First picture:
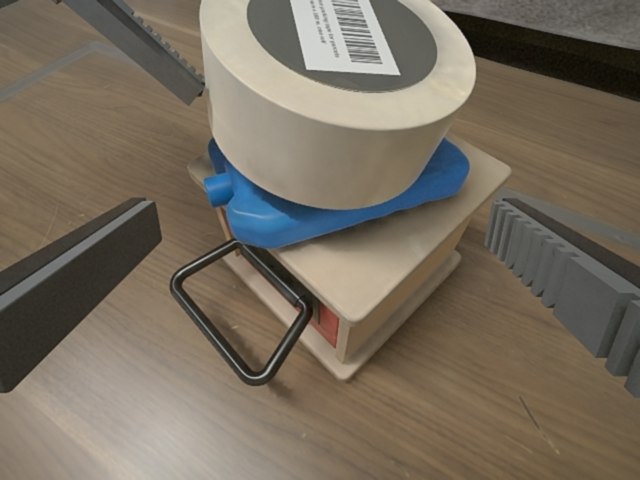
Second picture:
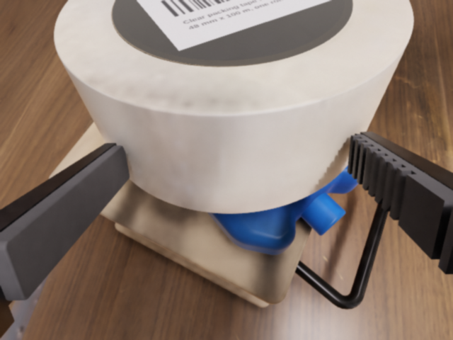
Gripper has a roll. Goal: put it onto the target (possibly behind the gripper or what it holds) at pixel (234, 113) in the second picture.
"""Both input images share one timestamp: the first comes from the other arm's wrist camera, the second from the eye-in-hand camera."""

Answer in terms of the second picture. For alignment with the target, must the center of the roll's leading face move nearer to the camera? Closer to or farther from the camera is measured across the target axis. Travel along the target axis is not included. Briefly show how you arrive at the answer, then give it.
The second picture: bottom at [233, 104], target at [234, 113]
The first picture: bottom at [323, 117], target at [333, 143]
Let g be the gap along the axis, d the offset away from the second picture's camera, and s the offset to the right in the second picture
s ≈ -0.2 mm
In the second picture it looks 3.9 mm out along the axis: 0.59 g + 0.8 d = 3.9
In the first picture it looks 12.7 mm out along the axis: 0.76 g - 0.17 d - 0.62 s = 12.7
Solving: g = 15.1 mm, d = -6.3 mm
Final answer: no

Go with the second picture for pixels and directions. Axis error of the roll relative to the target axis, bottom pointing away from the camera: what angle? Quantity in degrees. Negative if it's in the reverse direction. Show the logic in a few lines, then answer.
Bottom at [233, 104]
30 mm back along its center line: [232, 46]
If it were straight, that would be at [232, 55]
The difference has a component of 10.7 px further from the camera
At about 1.86 px/mm, that's 10.7 / 1.86 = 5.8 mm
Its upper end leans asin(5.8 / 30) = 11° that way, so its bottom points nearer to the camera
Final answer: -11

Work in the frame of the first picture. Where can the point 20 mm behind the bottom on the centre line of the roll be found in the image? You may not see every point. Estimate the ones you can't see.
[331, 85]

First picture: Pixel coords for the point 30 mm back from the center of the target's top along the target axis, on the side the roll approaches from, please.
[335, 95]

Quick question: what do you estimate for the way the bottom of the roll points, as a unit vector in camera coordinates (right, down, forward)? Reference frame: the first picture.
[-0.18, 0.51, 0.84]

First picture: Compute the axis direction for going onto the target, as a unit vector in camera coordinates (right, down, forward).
[0.00, 0.57, 0.82]

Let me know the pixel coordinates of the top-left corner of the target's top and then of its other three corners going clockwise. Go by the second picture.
[110, 80], [215, 18], [381, 151], [263, 256]

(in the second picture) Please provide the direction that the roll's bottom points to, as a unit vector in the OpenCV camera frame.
[0.04, 0.60, 0.80]

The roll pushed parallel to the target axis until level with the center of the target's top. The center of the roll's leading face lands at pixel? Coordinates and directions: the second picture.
[234, 123]

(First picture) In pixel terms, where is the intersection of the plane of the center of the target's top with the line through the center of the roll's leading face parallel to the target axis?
[323, 140]

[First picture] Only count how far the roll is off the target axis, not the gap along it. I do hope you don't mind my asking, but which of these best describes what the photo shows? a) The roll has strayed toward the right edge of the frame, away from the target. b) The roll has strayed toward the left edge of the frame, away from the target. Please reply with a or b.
b

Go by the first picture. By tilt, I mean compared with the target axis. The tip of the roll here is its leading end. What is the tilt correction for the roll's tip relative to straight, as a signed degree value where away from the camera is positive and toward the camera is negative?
-3°

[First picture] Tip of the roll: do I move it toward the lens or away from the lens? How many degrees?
Toward the lens, 3°
